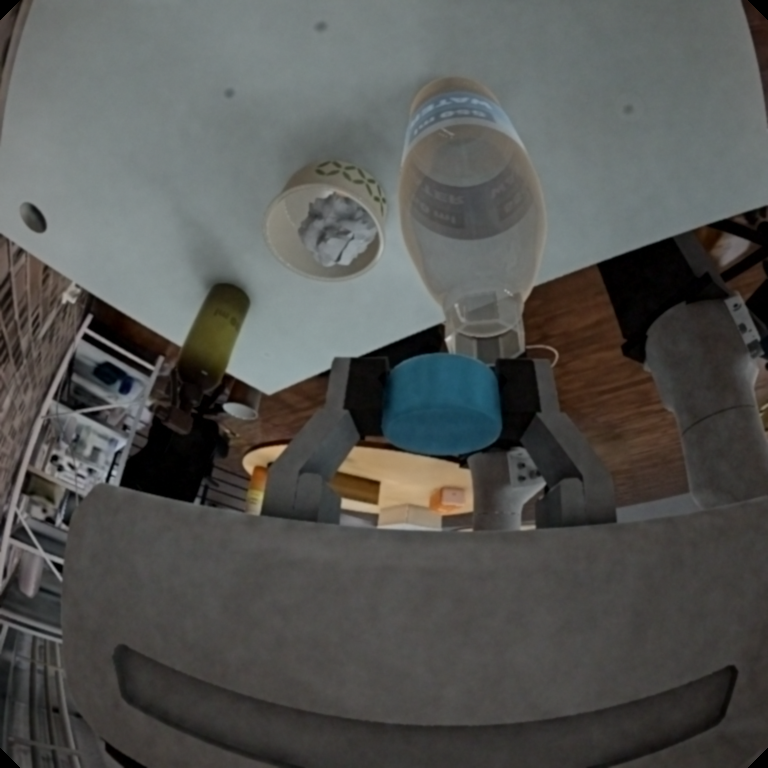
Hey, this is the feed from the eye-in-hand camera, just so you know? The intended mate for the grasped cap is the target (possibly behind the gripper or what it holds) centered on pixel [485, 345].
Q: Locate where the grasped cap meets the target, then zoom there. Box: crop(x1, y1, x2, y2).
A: crop(300, 280, 600, 580)
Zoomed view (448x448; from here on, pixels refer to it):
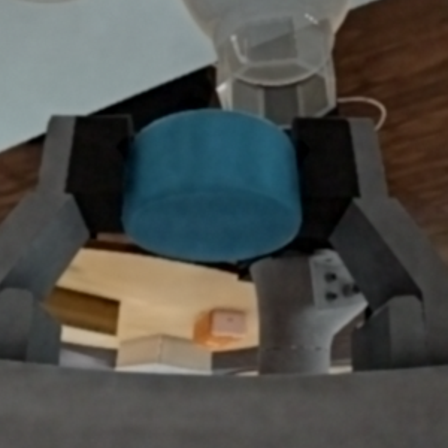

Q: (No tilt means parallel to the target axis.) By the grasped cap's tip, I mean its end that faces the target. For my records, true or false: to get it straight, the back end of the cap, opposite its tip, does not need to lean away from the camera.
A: False

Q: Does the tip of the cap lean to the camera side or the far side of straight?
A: It leans to the far side, by 2°.

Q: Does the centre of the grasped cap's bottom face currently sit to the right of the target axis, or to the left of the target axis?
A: left

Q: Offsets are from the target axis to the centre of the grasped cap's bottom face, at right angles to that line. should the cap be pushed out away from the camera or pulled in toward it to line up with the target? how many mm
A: pushed out away from the camera, 4.4 mm

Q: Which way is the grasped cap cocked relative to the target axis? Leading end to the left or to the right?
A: left
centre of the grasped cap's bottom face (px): [211, 157]
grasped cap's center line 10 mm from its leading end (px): [211, 205]
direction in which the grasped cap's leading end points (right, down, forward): [0.08, -0.85, 0.53]
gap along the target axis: 0.0164 m
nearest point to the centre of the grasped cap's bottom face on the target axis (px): [281, 168]
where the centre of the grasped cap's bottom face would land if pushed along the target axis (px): [212, 86]
